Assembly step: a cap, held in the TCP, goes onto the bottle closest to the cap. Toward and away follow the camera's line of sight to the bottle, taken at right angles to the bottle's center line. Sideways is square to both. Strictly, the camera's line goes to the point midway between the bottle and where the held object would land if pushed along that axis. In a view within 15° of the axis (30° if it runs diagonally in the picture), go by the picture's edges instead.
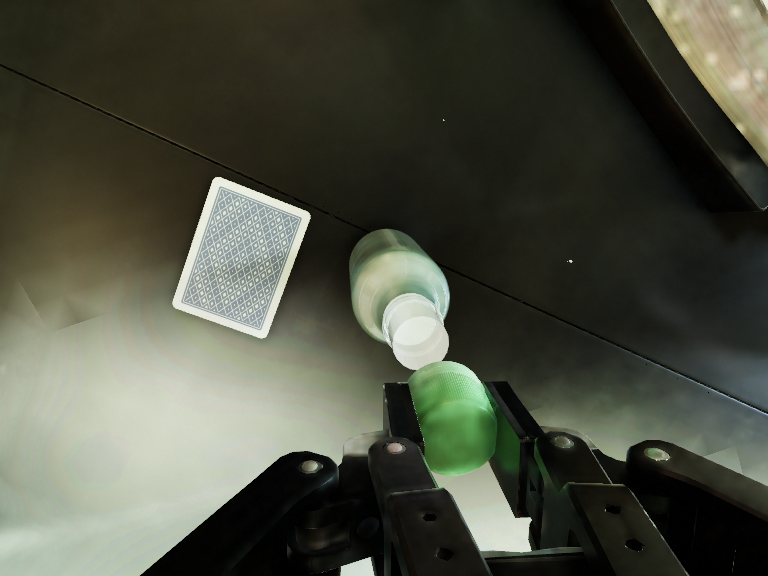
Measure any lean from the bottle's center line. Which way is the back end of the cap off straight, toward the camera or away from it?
Away from the camera, by 7°.
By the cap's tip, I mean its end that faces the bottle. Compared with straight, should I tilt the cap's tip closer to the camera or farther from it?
Farther from the camera.
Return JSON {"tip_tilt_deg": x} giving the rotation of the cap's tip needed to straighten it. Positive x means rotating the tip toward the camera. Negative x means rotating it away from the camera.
{"tip_tilt_deg": -7}
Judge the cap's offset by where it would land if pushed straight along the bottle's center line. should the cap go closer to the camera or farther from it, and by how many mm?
closer to the camera, 6.5 mm
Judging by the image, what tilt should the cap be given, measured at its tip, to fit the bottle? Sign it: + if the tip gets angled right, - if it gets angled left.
-3°
